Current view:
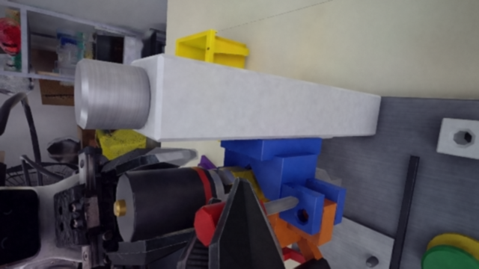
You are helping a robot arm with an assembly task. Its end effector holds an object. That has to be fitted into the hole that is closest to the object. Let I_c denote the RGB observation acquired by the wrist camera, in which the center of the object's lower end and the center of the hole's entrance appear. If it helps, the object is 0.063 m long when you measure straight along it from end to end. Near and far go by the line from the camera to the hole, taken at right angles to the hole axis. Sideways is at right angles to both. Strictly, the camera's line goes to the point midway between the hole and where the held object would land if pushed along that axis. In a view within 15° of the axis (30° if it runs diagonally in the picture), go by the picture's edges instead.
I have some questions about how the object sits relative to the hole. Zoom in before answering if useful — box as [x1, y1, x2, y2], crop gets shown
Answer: [230, 160, 330, 260]
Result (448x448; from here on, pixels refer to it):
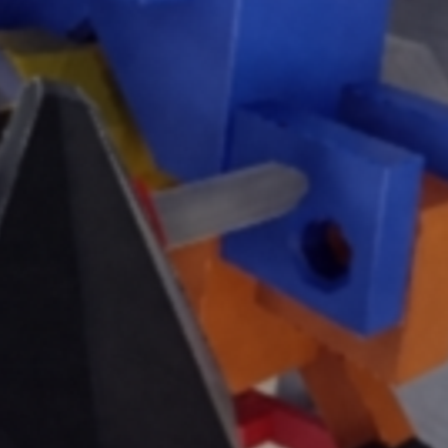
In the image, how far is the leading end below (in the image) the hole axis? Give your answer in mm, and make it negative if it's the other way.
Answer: -8.6
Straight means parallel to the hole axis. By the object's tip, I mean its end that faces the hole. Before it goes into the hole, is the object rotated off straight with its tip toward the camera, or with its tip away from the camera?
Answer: It's rotated with its tip away from the camera.
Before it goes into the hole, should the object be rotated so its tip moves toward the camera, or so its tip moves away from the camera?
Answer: It should be rotated so its tip moves toward the camera.
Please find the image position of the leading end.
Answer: (300, 181)
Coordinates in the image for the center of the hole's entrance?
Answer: (319, 251)
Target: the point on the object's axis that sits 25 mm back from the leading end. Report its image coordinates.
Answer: (167, 219)
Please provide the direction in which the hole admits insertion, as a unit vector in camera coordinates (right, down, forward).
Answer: [0.78, -0.01, 0.62]
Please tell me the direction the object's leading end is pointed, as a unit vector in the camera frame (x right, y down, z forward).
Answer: [0.75, 0.01, 0.66]
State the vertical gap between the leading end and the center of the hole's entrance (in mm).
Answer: 1.1 mm
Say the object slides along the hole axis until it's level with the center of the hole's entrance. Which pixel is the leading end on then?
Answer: (306, 180)
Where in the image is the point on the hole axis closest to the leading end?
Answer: (313, 253)
